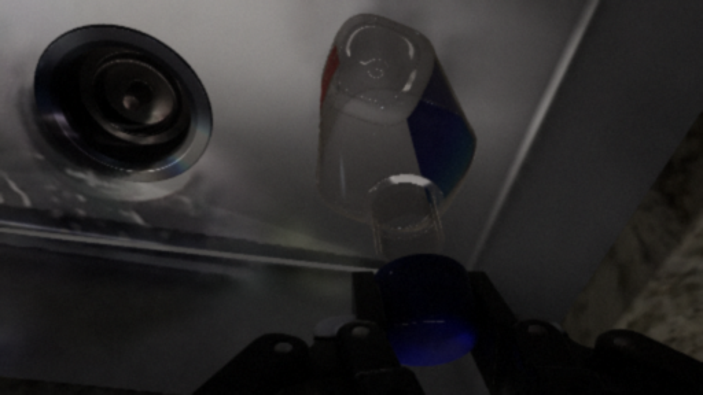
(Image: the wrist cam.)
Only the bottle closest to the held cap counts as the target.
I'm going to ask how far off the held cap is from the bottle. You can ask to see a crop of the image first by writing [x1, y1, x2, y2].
[340, 170, 540, 370]
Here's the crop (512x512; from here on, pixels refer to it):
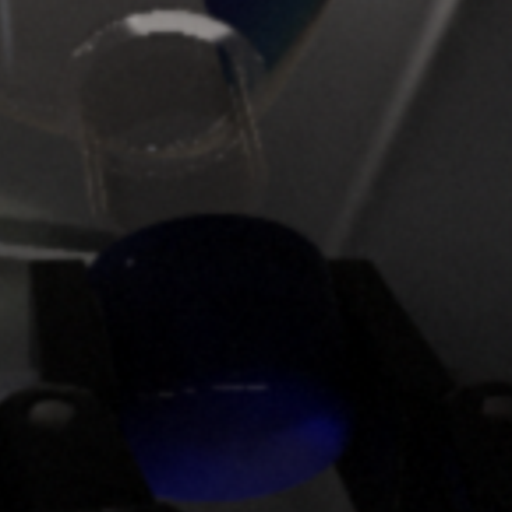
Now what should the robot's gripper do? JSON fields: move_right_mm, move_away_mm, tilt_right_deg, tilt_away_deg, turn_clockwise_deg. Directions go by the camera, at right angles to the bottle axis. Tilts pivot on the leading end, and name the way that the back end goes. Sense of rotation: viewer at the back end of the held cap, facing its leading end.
{"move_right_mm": -0.8, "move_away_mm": 1.9, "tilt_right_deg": 3, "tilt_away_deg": -10, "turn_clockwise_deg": 0}
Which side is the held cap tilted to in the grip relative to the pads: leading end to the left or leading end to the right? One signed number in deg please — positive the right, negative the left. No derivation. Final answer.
+1
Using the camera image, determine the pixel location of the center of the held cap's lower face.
[203, 289]
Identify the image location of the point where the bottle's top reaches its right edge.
[267, 169]
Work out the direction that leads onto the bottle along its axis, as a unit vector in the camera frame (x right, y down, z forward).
[-0.03, -0.57, 0.82]
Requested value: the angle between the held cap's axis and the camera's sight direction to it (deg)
56°
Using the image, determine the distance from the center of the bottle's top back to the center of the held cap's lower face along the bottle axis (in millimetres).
22.6 mm
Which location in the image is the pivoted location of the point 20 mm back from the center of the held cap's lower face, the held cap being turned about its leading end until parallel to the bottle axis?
[227, 415]
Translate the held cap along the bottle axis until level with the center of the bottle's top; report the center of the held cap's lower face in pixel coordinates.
[180, 174]
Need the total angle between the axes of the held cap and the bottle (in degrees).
11°
